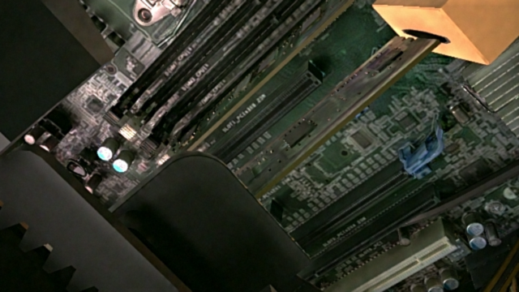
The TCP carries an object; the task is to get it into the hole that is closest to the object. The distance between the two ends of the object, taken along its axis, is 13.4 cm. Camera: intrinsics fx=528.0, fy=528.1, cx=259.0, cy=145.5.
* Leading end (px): (416, 39)
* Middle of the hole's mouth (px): (423, 35)
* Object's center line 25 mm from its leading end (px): (355, 91)
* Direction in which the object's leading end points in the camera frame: [0.76, -0.65, -0.04]
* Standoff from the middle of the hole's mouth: 2 mm
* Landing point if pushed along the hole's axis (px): (421, 34)
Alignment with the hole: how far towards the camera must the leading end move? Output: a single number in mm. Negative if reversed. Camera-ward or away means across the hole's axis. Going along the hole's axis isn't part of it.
1
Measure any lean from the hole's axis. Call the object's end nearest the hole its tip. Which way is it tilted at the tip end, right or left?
right
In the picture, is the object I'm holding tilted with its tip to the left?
No
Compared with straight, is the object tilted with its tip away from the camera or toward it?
It's tilted with its tip away from the camera.
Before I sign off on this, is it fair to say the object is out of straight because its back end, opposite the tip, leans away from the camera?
No
